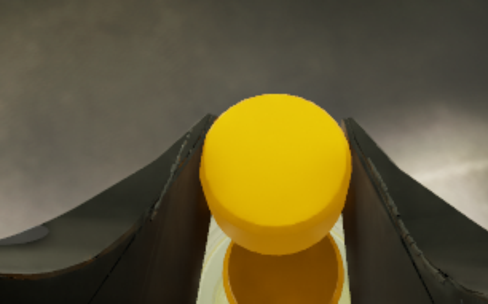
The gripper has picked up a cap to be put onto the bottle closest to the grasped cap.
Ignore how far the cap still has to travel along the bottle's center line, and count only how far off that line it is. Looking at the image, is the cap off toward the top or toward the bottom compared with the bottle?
It's off toward the top of the image.

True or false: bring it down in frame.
True

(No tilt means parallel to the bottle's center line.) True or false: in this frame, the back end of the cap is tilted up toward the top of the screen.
True

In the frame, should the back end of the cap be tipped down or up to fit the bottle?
down

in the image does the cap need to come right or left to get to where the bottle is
right
